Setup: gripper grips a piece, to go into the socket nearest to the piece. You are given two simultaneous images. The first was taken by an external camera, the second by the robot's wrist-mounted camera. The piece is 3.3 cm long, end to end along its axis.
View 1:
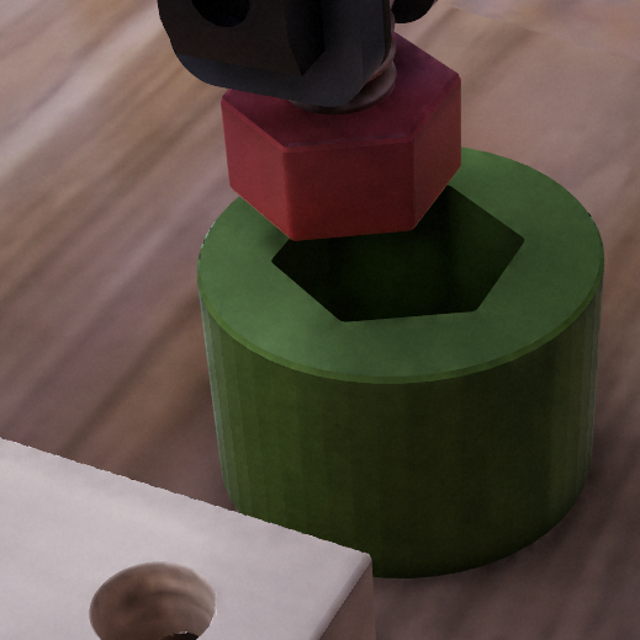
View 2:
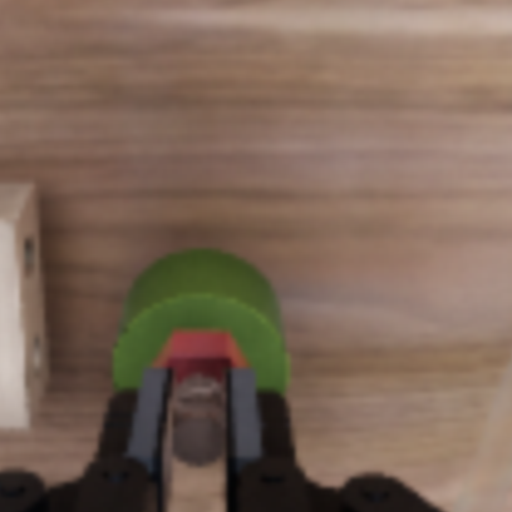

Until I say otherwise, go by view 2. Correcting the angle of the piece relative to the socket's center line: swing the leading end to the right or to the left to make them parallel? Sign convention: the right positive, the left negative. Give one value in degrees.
-1

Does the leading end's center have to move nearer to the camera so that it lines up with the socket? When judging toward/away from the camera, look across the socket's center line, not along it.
No

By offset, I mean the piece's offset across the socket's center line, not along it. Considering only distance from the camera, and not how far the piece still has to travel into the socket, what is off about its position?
It is too close to the camera
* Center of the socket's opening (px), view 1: [397, 250]
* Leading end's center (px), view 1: [345, 180]
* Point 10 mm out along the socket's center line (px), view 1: [395, 175]
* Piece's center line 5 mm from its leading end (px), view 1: [343, 142]
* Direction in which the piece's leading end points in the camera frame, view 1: [0.10, 0.73, 0.68]
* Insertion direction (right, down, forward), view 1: [0.10, 0.74, 0.67]
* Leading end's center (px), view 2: [201, 370]
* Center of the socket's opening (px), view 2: [200, 375]
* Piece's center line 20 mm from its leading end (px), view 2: [199, 414]
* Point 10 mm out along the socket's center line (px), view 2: [200, 396]
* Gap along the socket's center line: 8 mm
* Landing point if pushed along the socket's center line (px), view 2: [201, 354]
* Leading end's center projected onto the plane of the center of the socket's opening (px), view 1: [348, 237]
